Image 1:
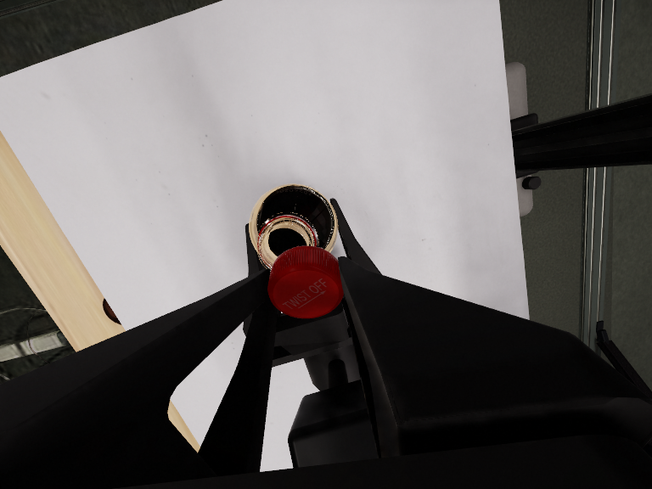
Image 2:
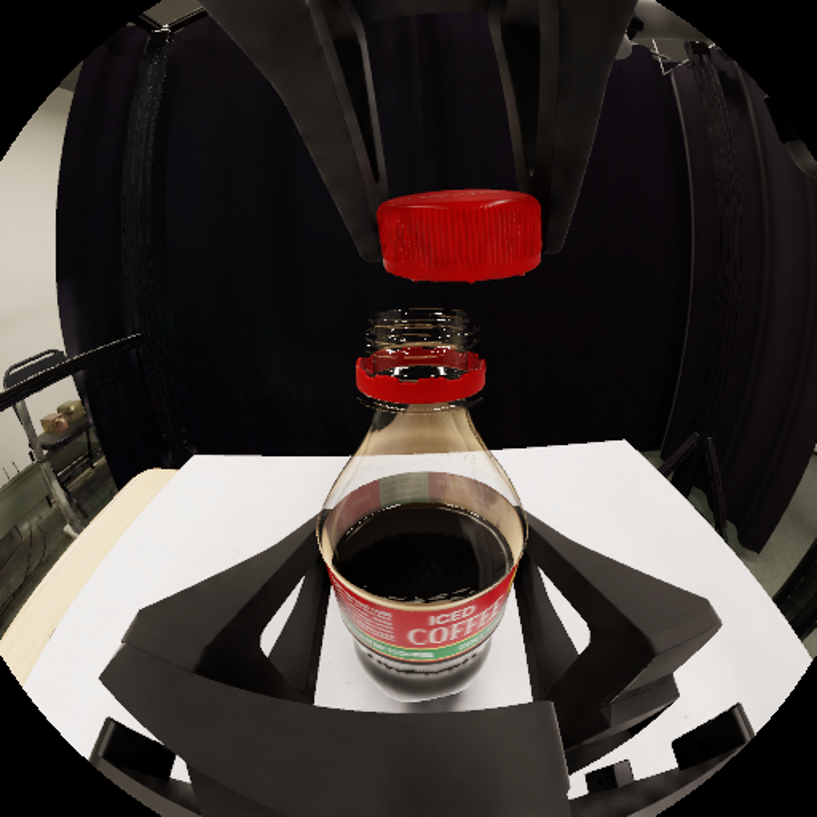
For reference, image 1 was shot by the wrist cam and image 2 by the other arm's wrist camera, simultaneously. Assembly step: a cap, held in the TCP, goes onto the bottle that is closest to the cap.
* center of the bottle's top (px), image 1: (284, 251)
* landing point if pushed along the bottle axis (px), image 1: (307, 264)
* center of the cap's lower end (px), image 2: (462, 258)
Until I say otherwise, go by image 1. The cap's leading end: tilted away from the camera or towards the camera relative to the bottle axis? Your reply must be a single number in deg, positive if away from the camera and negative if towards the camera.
-18
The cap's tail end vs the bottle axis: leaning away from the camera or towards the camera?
away
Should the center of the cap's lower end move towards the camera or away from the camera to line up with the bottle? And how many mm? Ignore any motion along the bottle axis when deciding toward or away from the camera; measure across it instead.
4 mm towards
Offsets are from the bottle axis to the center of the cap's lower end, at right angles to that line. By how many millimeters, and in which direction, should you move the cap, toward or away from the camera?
4 mm toward the camera
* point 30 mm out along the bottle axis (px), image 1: (274, 275)
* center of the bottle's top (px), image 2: (419, 312)
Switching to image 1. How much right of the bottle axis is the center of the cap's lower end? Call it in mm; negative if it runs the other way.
12
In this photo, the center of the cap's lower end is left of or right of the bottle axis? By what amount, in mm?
12 mm right
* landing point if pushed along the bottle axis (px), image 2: (462, 317)
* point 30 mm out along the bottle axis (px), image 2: (415, 181)
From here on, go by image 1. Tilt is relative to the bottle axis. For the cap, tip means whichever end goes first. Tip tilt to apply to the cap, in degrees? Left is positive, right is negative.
-4°
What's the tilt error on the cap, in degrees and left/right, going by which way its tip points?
4° left
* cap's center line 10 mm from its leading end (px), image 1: (306, 290)
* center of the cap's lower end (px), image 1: (306, 274)
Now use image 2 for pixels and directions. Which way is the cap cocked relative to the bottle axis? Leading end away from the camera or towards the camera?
away
